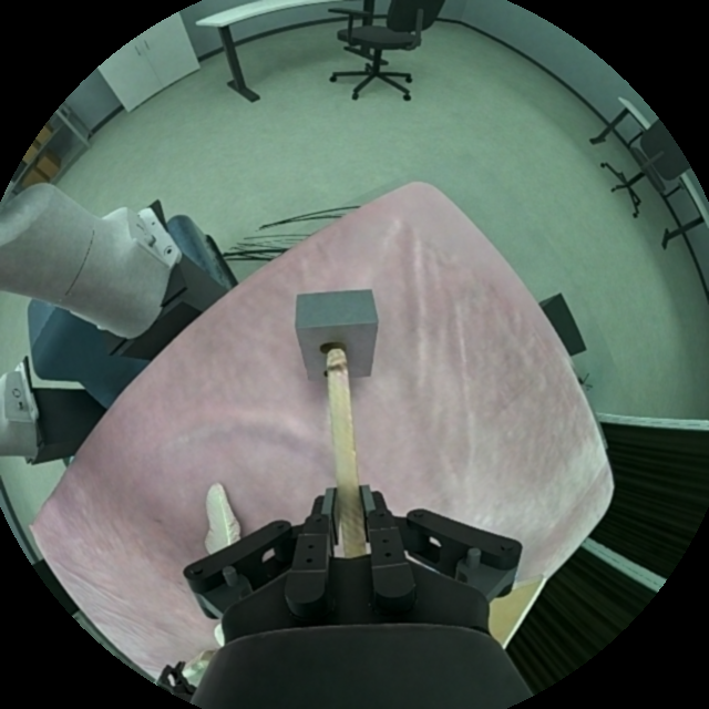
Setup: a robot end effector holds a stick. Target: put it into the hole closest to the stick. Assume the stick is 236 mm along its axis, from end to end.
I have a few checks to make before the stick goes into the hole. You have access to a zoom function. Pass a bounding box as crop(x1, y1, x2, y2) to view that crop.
crop(280, 320, 400, 440)
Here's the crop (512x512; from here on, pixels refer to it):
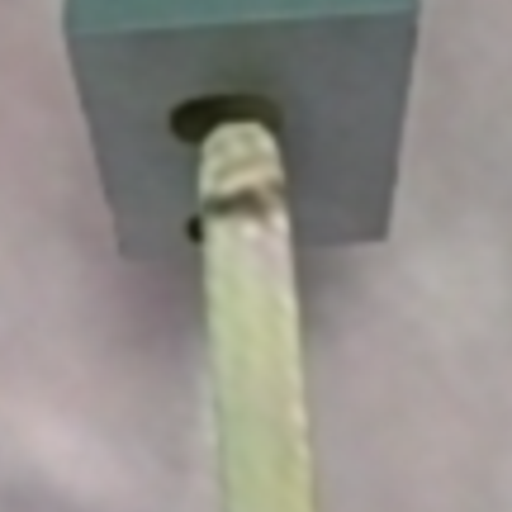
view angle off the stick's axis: 66°
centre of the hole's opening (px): [224, 119]
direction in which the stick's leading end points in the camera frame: [-0.10, -0.92, 0.38]
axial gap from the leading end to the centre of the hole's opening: 2.6 mm

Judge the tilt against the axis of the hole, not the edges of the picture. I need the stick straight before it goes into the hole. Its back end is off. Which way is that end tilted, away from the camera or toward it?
Away from the camera.
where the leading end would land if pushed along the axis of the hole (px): [237, 118]
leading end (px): [238, 130]
